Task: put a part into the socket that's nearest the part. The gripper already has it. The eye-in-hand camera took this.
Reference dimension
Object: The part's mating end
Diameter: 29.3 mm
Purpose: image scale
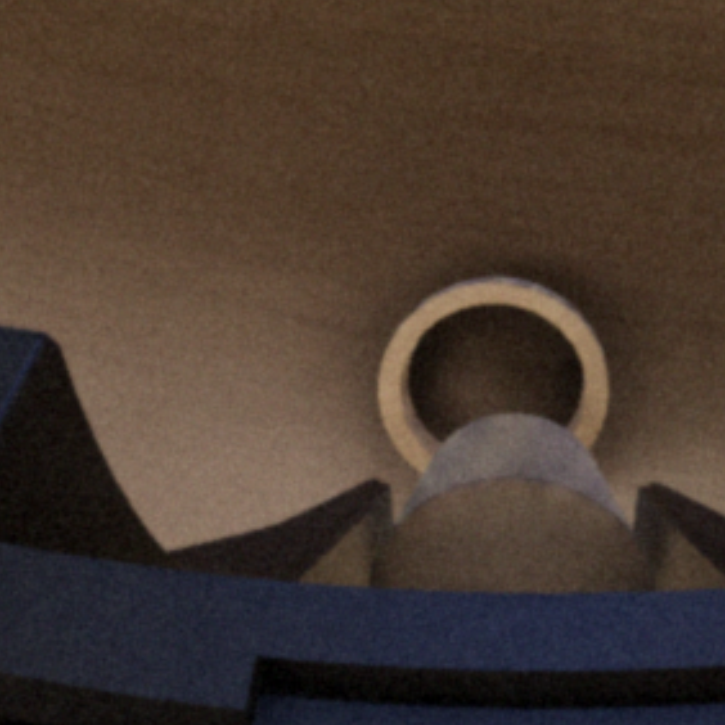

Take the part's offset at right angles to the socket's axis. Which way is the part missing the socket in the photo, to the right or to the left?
It's missing it to the right.
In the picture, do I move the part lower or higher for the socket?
Move it higher in the picture.
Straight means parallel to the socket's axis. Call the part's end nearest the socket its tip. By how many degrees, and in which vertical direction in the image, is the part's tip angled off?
5.1° down
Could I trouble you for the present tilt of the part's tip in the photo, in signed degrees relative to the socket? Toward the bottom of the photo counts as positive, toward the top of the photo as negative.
+5.1°
